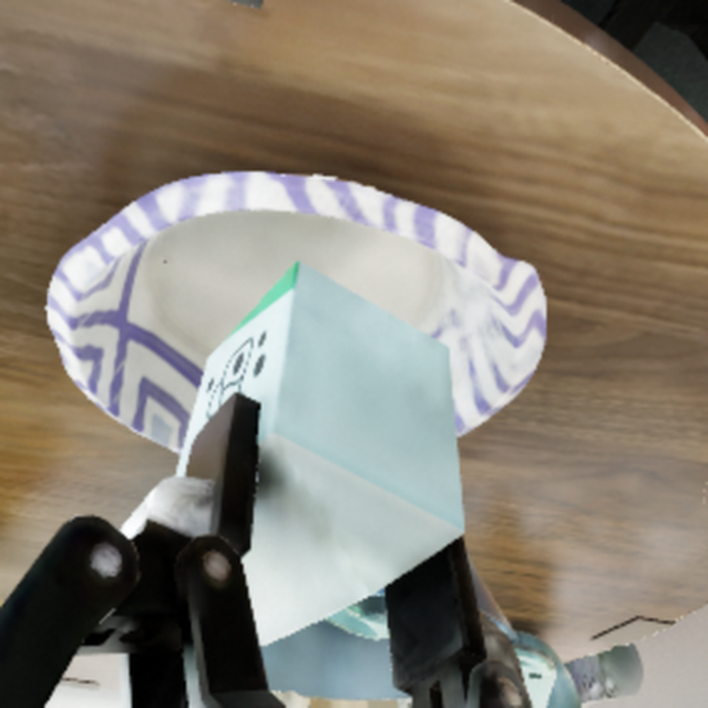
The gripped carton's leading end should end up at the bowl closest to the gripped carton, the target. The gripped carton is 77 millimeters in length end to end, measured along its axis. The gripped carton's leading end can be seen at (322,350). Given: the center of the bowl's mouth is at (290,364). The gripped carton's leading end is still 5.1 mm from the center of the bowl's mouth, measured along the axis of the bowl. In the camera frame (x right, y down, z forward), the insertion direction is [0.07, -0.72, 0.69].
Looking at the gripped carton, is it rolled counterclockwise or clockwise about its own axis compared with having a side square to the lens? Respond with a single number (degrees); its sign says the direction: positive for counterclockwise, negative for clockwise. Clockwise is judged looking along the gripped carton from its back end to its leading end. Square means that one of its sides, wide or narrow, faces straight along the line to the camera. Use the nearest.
-30
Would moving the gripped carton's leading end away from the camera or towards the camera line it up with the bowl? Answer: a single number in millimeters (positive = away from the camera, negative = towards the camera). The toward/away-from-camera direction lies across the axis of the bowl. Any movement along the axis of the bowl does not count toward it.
+14.6
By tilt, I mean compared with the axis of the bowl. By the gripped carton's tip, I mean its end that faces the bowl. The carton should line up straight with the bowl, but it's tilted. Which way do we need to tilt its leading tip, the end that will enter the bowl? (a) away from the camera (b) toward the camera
b
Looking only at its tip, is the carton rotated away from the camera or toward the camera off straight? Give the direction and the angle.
Away from the camera, 3°
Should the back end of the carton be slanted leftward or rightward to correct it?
It should be slanted rightward.
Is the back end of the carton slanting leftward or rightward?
It slants leftward.
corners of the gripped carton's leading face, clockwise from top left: (297,257), (451,342), (342,423), (207,356)
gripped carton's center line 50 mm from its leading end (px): (304,511)
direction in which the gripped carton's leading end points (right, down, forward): [0.16, -0.67, 0.73]
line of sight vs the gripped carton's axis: 49°
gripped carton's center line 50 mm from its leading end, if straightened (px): (323,519)
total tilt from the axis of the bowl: 6°
